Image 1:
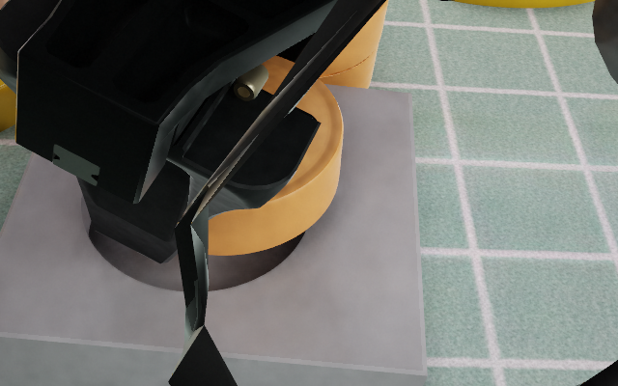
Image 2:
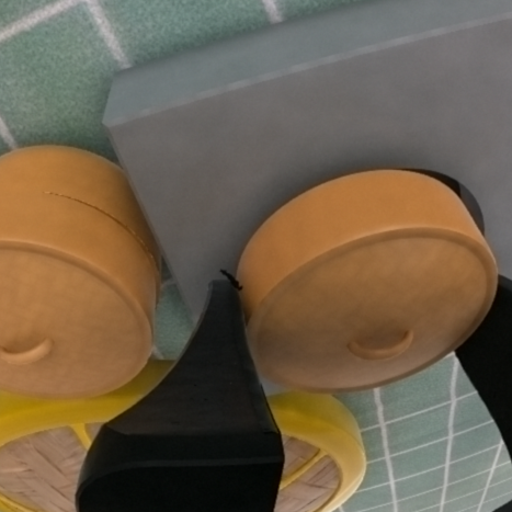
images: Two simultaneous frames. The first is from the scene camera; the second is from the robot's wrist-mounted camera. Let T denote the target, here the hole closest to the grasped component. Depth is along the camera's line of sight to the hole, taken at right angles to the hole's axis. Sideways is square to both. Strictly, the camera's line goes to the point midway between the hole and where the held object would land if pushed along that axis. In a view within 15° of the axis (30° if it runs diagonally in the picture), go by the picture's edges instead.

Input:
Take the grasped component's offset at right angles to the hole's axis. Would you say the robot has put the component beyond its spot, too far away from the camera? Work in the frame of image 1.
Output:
Yes
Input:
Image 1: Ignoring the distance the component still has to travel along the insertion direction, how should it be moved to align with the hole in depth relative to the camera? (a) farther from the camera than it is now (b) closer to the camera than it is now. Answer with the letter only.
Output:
b
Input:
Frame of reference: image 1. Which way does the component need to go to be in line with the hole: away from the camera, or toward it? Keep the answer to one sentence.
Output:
It needs to go toward the camera.
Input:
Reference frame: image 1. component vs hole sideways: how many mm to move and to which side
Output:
8 mm, left
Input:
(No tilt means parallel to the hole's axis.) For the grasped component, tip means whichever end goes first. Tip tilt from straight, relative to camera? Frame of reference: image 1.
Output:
2° toward the camera.
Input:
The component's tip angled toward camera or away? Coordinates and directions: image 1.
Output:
toward
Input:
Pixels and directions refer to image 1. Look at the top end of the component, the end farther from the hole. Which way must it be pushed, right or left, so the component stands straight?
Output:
Right
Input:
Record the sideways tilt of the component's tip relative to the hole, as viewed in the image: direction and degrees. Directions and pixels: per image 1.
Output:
Right, 3°
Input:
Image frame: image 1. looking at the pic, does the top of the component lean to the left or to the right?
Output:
left
